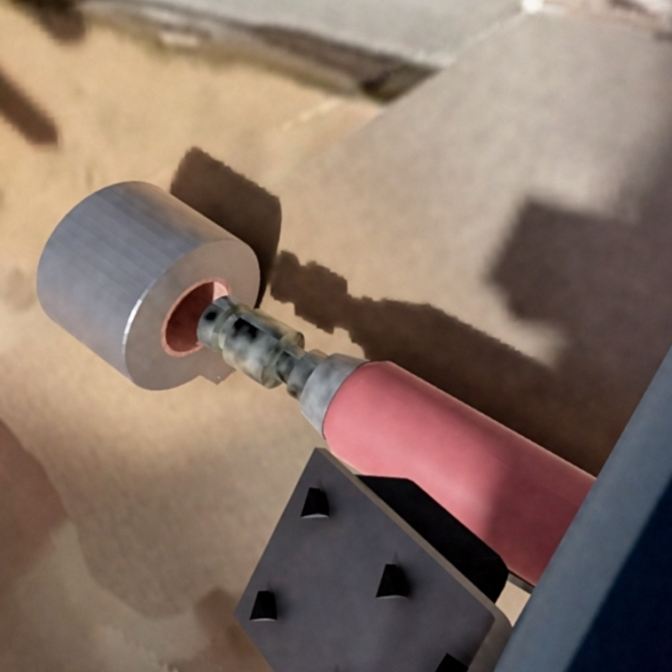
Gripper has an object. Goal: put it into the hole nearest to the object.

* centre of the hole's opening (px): (197, 317)
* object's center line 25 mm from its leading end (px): (286, 362)
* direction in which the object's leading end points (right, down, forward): [-0.83, -0.47, 0.30]
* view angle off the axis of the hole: 57°
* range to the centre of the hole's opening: 21.1 cm
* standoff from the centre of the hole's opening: 7 mm
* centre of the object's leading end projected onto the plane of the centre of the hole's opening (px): (196, 305)
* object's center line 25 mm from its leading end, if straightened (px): (284, 367)
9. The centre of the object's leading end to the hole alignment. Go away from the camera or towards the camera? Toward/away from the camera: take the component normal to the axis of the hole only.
away
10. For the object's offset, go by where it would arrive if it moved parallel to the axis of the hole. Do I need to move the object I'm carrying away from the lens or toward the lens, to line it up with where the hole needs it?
I need to move it away from the lens.
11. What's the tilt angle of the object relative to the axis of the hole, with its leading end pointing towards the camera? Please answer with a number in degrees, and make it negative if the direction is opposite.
-2
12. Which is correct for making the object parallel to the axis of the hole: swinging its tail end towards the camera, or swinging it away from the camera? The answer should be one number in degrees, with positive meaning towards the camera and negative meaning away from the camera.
-2
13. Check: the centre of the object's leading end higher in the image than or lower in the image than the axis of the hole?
higher
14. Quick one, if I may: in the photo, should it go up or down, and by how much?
Down, 2 mm
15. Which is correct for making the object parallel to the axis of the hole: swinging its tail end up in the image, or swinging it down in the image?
down
